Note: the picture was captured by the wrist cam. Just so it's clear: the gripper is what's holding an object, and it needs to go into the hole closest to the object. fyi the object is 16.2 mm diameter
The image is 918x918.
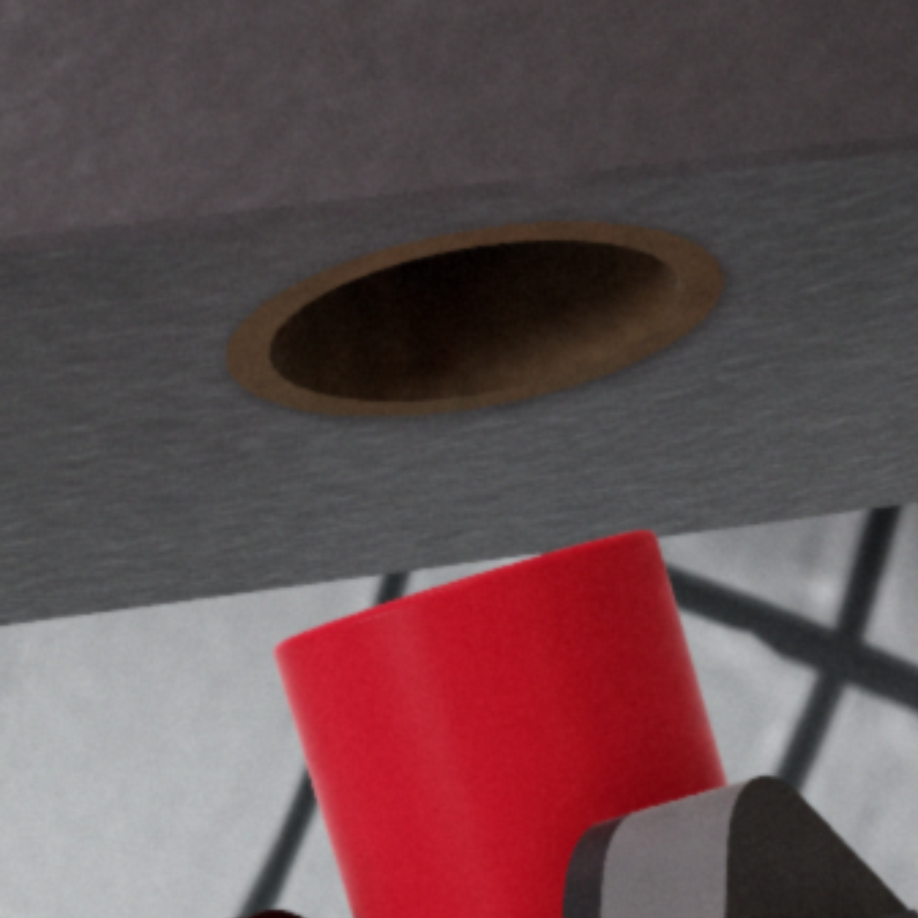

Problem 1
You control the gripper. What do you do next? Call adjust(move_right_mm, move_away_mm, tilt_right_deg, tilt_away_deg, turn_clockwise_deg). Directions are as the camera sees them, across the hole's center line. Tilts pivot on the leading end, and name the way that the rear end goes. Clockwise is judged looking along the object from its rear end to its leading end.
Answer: adjust(2.4, 10.2, -7, -13, 0)

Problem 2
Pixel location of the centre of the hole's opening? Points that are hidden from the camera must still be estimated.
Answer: [476, 325]

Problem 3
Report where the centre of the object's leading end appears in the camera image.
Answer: [463, 586]

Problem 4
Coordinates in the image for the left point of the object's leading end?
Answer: [271, 645]

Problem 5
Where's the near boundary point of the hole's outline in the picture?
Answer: [465, 248]

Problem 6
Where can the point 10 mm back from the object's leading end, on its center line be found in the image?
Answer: [535, 829]

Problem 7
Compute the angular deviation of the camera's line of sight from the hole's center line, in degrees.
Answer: 69.7

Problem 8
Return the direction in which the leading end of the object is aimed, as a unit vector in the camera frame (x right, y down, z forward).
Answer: [-0.29, -0.93, 0.21]

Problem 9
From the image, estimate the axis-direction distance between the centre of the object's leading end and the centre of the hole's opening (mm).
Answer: 14.8

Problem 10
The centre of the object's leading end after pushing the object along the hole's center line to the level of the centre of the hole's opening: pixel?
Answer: [408, 252]

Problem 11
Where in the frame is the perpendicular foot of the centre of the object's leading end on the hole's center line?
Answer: [530, 639]

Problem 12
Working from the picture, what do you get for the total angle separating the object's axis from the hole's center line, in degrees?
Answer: 14.9
